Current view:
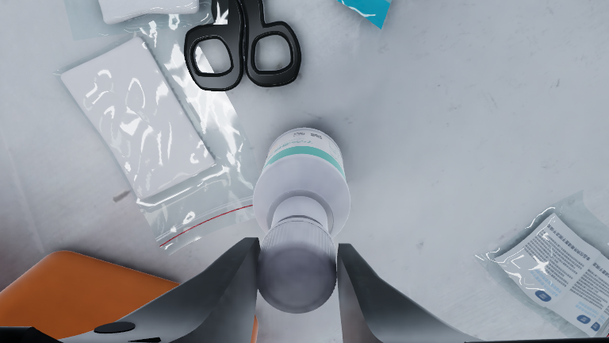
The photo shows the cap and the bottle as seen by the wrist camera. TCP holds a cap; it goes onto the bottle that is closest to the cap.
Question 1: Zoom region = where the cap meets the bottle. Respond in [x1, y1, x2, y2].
[240, 180, 370, 310]
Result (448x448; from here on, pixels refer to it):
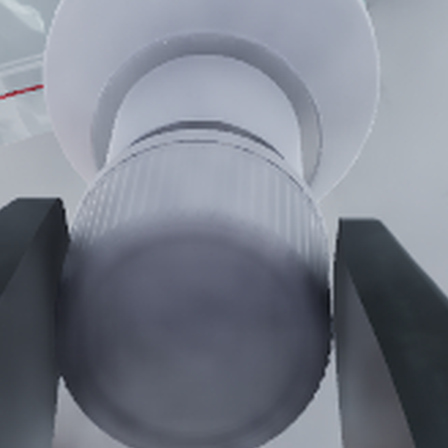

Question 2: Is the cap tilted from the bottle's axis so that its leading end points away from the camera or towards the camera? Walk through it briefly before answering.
If it were straight, the cap would be seen about 30° from end-on
It's seen about 26° from end-on
Its back end leans 30 - 26 = 4° towards the camera, so its leading end points away from the camera
So: away

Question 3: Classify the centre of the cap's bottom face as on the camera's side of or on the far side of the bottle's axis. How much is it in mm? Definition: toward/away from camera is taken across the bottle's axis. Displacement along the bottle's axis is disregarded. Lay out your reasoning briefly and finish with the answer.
Leading end at (199, 249), bottle at (200, 214)
Gap along the axis ≈ 3.0 mm
Pushed straight on, it lands at (200, 235)
Its miss has a component of 21.4 px away from the camera
Scale that way ≈ 8.08 px/mm
Offset = 21.4 / 8.08 = 2.6 mm
So: far side, 2.6 mm
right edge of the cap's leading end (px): (327, 259)
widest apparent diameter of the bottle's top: 207 px
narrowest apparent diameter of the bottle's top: 184 px
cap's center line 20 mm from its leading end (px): (190, 341)
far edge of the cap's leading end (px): (190, 365)
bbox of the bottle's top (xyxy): [97, 119, 304, 305]
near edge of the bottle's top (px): (208, 119)
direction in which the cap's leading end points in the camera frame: [0.03, -0.26, 0.97]
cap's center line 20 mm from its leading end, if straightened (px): (191, 354)
